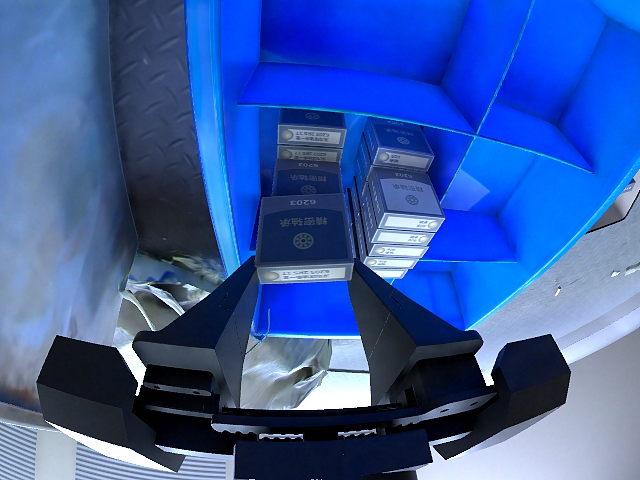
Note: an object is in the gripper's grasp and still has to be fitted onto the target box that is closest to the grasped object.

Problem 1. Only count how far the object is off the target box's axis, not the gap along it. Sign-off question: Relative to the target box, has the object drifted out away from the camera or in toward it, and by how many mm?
In toward the camera, 2 mm
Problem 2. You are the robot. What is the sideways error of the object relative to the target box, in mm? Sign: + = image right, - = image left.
-4 mm
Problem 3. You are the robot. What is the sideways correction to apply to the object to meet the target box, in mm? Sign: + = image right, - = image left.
+4 mm
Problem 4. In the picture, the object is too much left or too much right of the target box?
Too much left
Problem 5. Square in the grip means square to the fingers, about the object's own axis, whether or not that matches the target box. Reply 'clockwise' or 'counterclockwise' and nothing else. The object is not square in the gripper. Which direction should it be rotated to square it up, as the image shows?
clockwise
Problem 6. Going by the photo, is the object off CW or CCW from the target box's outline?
It's off 8.0° CCW.
